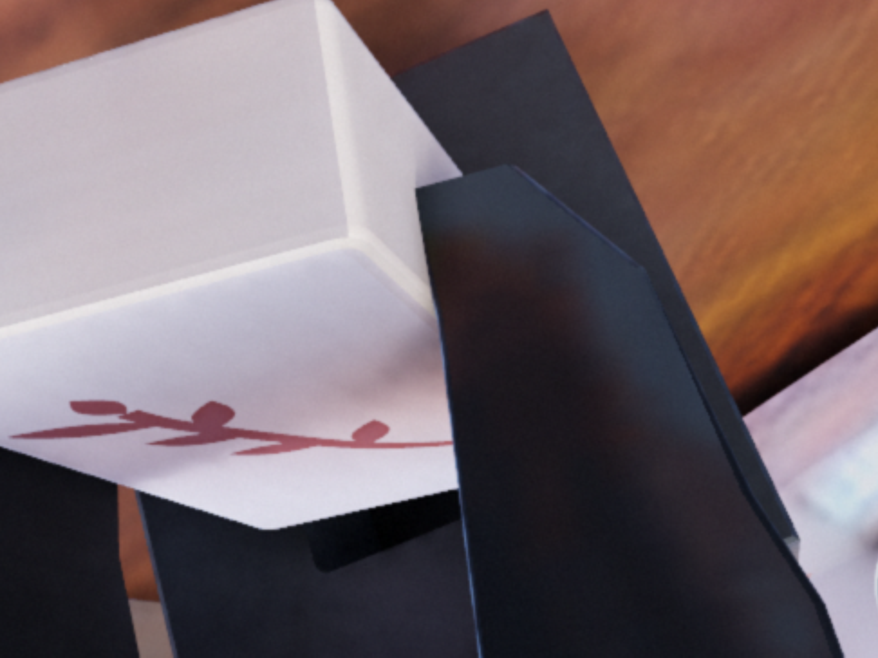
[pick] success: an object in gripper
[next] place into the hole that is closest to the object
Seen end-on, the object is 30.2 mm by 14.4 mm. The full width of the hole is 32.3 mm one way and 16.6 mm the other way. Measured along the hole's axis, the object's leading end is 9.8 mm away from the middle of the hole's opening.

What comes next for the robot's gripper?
Swing the object's tail end 4° to the right and 4° toward the top of the picture, pivoting on its leading end. Twist it 11° anticlockwise, as seen from its tail end. Move the object 1.4 mm to the right and 1.4 mm toward the top of the picture. Then push it straight in.
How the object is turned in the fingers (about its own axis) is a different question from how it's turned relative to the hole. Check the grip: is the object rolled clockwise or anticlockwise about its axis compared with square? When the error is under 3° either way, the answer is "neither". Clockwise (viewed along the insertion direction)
neither
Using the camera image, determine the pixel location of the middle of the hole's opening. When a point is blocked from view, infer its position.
x=450, y=428
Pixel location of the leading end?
x=412, y=416
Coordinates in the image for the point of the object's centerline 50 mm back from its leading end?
x=153, y=244
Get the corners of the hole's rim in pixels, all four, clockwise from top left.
x=270, y=413, x=576, y=287, x=644, y=444, x=318, y=577
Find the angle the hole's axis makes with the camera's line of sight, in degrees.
19°
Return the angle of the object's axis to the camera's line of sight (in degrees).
20°
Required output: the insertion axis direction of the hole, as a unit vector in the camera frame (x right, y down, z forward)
[0.22, 0.44, 0.87]
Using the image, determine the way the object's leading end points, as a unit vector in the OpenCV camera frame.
[0.29, 0.37, 0.88]
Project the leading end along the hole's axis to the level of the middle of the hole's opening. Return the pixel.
x=435, y=443
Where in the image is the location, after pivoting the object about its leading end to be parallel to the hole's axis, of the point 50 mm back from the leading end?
x=215, y=182
